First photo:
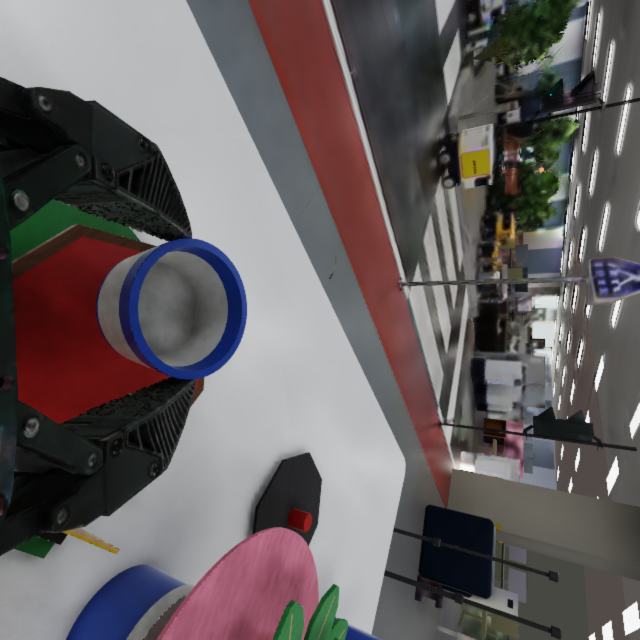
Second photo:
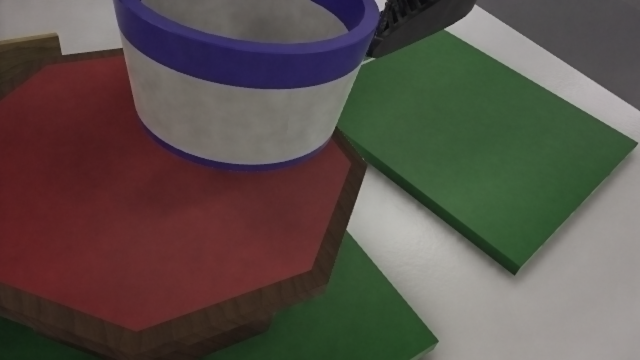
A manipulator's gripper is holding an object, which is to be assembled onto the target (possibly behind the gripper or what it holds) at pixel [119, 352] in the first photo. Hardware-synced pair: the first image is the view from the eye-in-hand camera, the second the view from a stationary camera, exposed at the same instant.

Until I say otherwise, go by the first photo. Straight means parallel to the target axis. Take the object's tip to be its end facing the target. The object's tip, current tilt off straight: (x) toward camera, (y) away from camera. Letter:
y

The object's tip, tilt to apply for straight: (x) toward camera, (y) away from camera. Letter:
x

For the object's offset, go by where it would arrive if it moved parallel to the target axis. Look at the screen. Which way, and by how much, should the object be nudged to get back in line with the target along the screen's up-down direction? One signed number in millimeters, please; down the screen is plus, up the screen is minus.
+26 mm
